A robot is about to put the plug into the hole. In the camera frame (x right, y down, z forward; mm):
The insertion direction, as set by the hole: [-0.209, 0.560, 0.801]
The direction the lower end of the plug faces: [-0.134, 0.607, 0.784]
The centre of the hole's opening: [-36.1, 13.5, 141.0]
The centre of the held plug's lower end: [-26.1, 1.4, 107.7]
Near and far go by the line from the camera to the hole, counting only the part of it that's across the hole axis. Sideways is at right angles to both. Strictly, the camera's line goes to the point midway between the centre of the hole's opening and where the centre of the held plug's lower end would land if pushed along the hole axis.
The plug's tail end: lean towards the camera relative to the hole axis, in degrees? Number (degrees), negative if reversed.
-3

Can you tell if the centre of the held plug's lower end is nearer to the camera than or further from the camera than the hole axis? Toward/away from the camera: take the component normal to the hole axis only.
Nearer

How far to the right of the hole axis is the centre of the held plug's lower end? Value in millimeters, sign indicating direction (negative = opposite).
+1.4

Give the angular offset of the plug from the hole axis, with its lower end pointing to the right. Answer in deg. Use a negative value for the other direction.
+4
